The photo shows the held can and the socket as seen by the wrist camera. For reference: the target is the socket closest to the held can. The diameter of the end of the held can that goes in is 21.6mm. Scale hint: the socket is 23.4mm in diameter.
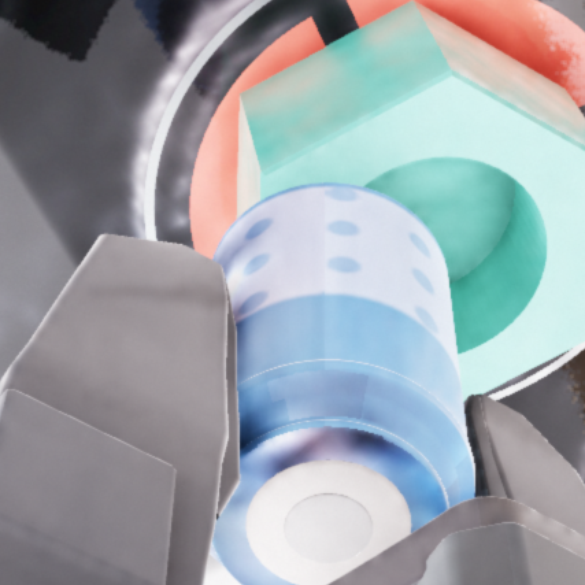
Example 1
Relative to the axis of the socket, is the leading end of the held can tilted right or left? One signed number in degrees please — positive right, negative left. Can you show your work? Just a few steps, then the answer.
Leading end at [328, 283]
30 mm back along its center line: [328, 488]
If it were straight, that would be at [390, 482]
The difference has a component of 59.6 px left
At about 13.25 px/mm, that's 59.6 / 13.25 = 4.5 mm
Its tail end leans asin(4.5 / 30) = 9° that way, so its leading end points right
Final answer: 9
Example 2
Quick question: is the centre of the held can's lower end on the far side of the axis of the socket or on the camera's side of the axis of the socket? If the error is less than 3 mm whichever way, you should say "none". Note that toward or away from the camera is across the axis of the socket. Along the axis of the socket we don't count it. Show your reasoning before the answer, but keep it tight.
Leading end at [328, 283], socket at [434, 262]
Gap along the axis ≈ 14.0 mm
Pushed straight in, it lands at [306, 212]
Its miss has a component of 91.6 px towards the camera
Scale that way ≈ 8.7 px/mm
Offset = 91.6 / 8.7 = 10.5 mm
Final answer: camera's side
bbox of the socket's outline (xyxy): [320, 156, 546, 360]
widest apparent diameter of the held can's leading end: 238 px
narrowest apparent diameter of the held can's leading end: 204 px
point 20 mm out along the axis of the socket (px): [480, 369]
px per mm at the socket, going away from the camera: 8.4
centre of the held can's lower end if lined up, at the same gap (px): [465, 335]
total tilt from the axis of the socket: 9 deg
